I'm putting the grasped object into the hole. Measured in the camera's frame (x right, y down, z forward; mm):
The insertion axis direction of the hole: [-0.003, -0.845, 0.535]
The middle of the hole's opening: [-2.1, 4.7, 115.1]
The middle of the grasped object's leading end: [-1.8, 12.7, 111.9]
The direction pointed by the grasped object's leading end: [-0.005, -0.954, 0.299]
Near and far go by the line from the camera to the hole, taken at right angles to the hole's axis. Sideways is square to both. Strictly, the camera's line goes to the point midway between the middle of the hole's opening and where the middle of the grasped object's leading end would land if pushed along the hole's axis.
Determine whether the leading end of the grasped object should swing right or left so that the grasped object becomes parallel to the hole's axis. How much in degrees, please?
0°
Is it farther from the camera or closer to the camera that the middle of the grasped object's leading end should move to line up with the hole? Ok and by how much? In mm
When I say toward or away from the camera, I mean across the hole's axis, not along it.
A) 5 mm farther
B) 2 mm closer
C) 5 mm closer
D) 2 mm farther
B
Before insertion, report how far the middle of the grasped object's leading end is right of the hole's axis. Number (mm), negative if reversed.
0
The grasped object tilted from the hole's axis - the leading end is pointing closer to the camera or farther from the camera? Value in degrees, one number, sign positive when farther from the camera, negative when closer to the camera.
-15
